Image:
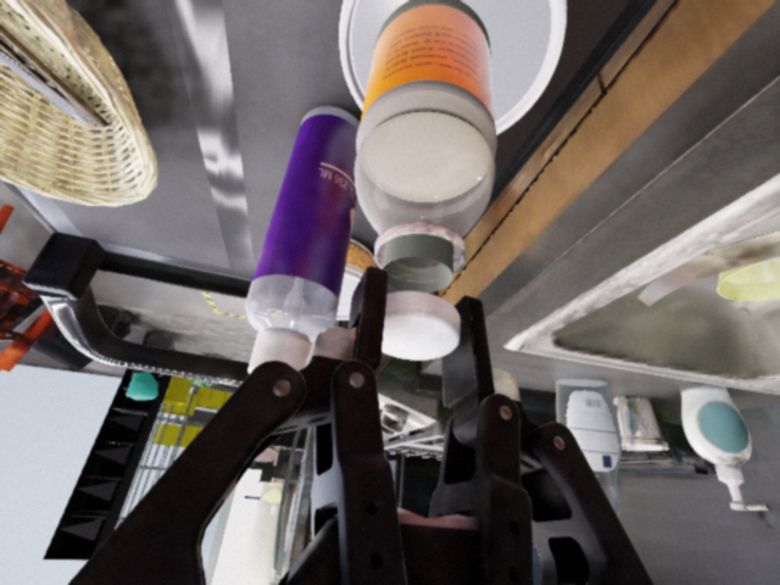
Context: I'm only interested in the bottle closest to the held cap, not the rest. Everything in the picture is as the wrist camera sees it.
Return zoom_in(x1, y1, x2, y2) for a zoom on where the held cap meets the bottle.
zoom_in(310, 190, 500, 380)
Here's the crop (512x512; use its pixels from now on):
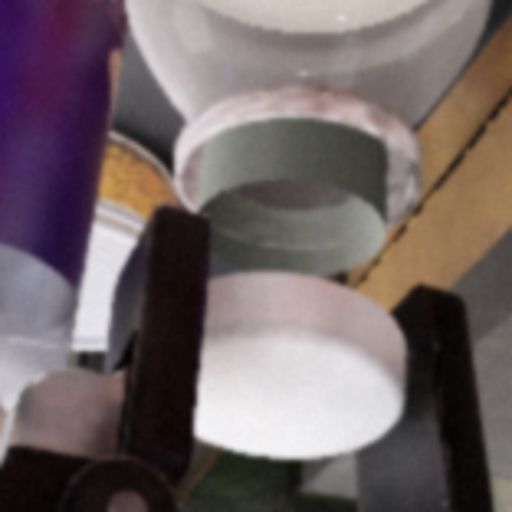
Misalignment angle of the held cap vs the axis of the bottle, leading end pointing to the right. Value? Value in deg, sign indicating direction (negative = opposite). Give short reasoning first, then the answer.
Leading end at (279, 345)
10 mm back along its center line: (273, 408)
If it were straight, that would be at (274, 412)
The difference has a component of 1.6 px to the left
At about 7.45 px/mm, that's 1.6 / 7.45 = 0.2 mm
Its back end leans asin(0.2 / 10) = 1° that way, so its leading end points to the right
Answer: 1
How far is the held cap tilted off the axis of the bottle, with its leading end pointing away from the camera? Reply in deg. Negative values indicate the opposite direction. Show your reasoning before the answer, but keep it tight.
If it were straight, the held cap would be seen about 66° from end-on
It's seen about 58° from end-on
Its back end leans 66 - 58 = 8° nearer to the camera, so its leading end points further from the camera
Answer: 8
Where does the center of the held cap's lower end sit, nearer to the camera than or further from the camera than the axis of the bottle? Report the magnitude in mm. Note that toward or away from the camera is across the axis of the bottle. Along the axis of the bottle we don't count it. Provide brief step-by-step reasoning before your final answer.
Leading end at (279, 345), bottle at (297, 190)
Gap along the axis ≈ 19.5 mm
Pushed straight on, it lands at (287, 225)
Its miss has a component of 35.8 px further from the camera
Scale that way ≈ 3.66 px/mm
Offset = 35.8 / 3.66 = 9.8 mm
Answer: 9.8 mm further
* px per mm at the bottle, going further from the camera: 3.9
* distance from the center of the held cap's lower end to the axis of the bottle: 9.9 mm
